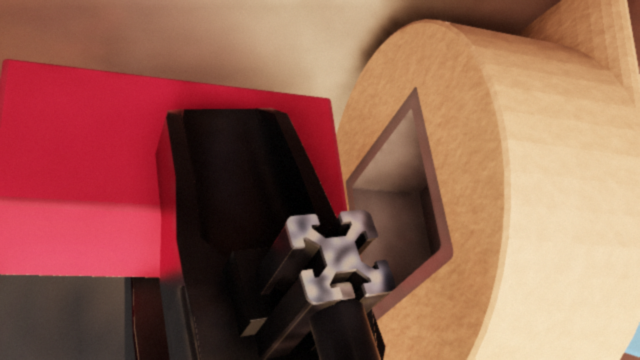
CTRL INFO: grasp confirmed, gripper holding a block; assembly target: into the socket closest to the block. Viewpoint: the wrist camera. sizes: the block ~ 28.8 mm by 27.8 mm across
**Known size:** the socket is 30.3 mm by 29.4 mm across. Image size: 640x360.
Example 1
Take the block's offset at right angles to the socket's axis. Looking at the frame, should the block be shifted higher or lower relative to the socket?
Lower
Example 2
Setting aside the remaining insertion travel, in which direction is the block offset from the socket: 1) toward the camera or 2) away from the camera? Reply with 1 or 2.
2
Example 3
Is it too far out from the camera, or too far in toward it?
Too far out from the camera, 11.8 mm.
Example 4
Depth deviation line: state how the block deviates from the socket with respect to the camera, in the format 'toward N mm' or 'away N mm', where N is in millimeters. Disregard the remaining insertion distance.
away 11.8 mm
